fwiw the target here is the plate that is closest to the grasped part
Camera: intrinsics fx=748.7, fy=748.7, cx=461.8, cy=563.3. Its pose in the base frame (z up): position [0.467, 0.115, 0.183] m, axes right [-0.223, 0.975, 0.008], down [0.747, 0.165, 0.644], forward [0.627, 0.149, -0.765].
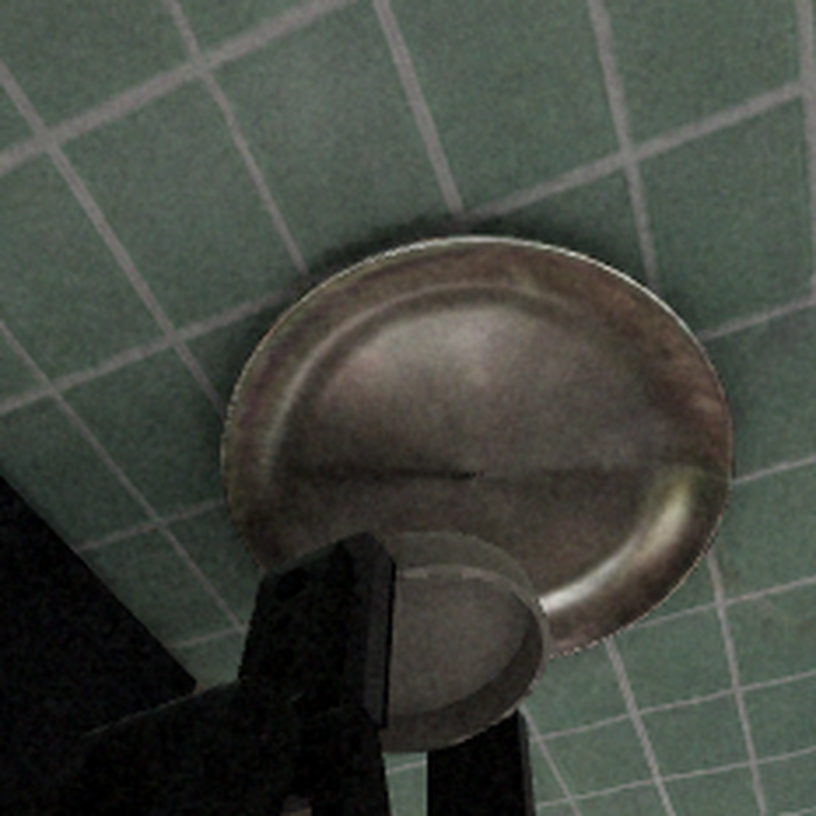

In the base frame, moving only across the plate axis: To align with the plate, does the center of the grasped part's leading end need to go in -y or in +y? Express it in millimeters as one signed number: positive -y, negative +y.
-15.2
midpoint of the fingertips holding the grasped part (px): (414, 660)
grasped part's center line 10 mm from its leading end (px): (423, 665)
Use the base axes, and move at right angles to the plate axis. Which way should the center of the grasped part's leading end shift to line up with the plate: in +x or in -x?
+x
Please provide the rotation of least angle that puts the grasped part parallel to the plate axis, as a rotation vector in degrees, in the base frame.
[12, 4, 0]
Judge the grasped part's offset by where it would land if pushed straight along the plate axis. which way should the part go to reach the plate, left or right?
right
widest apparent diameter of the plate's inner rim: 491 px
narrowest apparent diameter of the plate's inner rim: 414 px
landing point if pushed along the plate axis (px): (423, 478)
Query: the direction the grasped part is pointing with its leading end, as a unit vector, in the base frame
[0.06, -0.21, -0.98]
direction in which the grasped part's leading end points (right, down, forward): [-0.23, -0.62, 0.75]
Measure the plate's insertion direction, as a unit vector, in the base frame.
[0.00, 0.00, -1.00]
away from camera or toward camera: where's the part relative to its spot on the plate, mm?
toward camera, 7.3 mm
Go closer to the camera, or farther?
Farther.
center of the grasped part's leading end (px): (414, 631)
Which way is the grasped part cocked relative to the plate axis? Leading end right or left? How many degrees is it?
12.7° left
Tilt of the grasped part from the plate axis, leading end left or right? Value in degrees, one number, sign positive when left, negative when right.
12.7
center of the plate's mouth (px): (474, 501)
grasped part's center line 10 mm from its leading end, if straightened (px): (412, 666)
